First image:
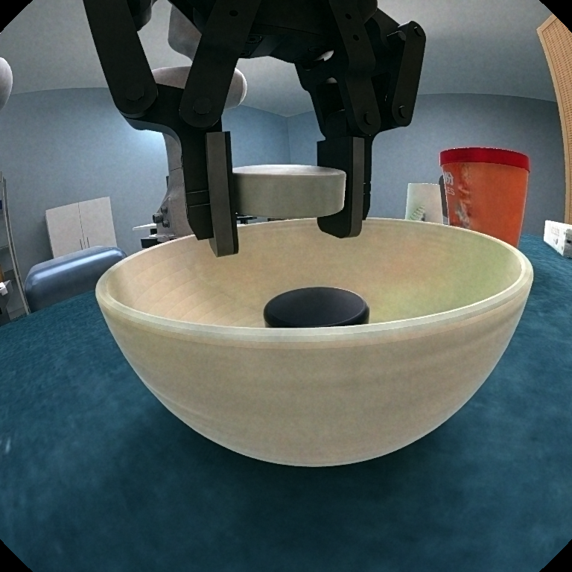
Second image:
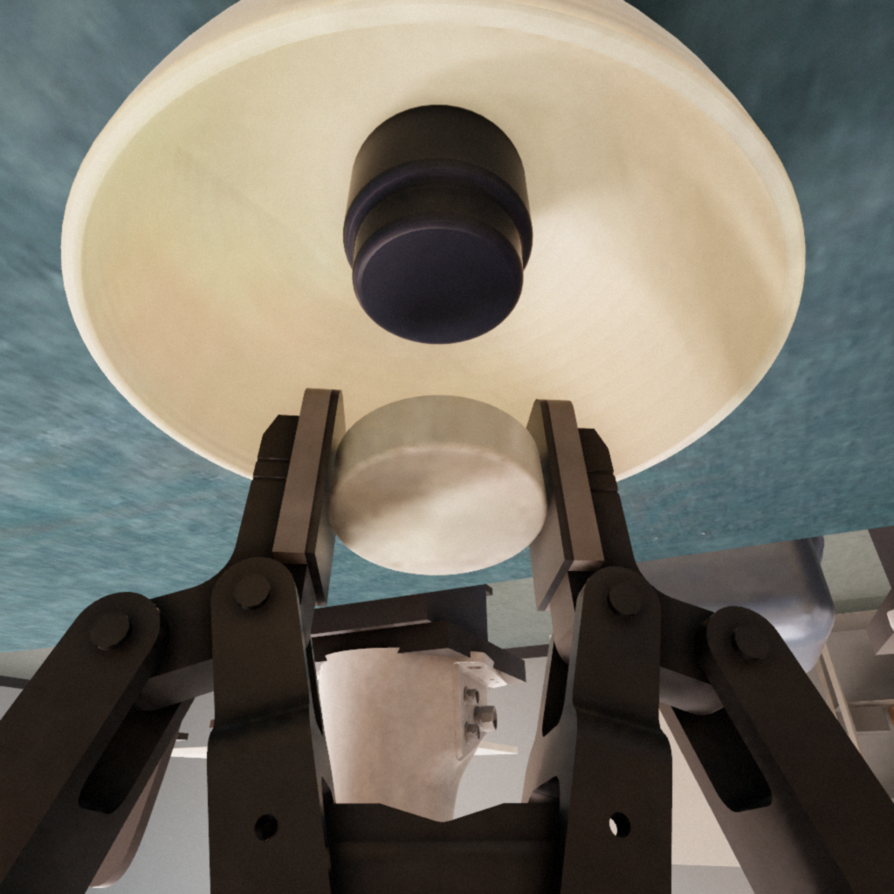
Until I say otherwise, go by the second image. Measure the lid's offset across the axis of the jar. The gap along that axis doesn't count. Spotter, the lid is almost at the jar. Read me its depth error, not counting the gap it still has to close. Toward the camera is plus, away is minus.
-17 mm
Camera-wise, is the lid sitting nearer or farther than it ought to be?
farther
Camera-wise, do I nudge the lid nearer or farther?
nearer
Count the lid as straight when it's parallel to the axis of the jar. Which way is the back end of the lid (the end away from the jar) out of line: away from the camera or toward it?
Toward it
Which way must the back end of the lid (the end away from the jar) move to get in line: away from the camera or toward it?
Away from the camera
